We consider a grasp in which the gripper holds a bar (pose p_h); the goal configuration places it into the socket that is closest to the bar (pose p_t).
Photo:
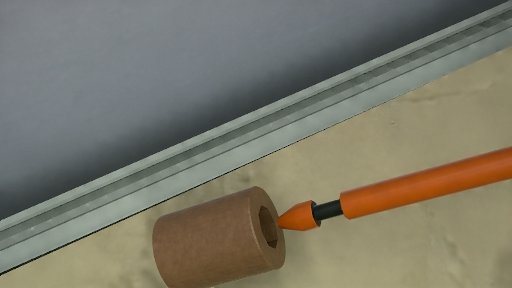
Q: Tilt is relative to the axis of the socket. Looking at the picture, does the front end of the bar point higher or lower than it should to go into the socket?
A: higher
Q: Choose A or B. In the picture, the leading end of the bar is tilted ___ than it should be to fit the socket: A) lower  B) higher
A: B
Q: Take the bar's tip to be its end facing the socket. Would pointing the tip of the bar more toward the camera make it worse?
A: No
